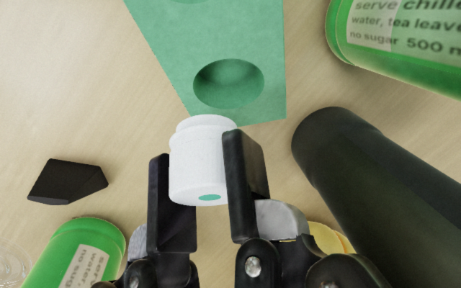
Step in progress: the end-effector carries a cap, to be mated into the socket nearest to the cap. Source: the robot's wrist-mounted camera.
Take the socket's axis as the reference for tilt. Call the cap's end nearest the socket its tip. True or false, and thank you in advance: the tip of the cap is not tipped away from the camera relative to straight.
True

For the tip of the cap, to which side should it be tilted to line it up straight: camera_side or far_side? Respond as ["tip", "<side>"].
["tip", "far_side"]

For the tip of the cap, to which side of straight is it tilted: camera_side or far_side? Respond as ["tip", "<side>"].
["tip", "camera_side"]

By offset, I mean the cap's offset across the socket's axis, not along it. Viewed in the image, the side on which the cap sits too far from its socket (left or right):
Left
